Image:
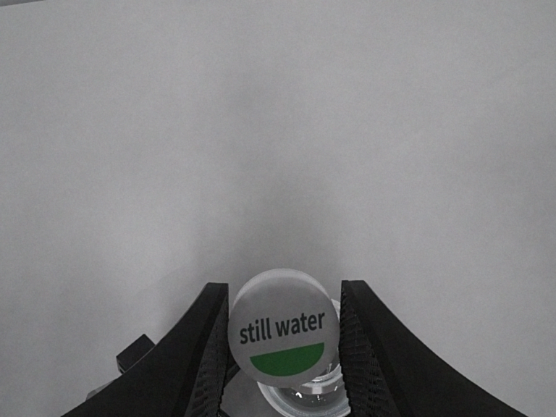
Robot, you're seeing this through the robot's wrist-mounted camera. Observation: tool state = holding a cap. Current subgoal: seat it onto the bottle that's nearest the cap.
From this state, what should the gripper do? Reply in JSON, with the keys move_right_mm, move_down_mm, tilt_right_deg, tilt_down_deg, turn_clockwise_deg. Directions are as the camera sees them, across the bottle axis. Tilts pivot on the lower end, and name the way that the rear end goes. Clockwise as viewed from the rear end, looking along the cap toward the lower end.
{"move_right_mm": 8.9, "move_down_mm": 4.5, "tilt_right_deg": -5, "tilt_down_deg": -26, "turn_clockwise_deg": 0}

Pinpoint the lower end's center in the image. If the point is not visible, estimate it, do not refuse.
(282, 320)

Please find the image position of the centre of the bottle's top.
(313, 341)

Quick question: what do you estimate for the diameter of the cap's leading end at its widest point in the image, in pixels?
105 px

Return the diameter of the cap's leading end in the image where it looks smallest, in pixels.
103 px

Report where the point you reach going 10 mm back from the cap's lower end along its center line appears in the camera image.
(283, 331)

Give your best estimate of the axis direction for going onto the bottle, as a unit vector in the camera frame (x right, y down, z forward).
[0.07, 0.39, 0.92]

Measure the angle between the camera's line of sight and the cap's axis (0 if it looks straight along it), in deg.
17°

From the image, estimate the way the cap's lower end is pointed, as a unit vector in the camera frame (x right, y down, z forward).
[-0.02, -0.04, 1.00]

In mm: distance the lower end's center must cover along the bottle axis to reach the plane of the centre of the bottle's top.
Unclear when looking along the axis: roughly 4 to 19 mm. A look from the side would help.

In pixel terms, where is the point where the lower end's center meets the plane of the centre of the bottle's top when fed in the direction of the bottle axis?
(285, 327)

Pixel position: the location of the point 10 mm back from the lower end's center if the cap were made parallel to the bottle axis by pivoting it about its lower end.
(280, 314)

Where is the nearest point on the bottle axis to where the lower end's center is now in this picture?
(313, 335)

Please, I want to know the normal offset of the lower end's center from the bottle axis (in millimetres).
10.0 mm
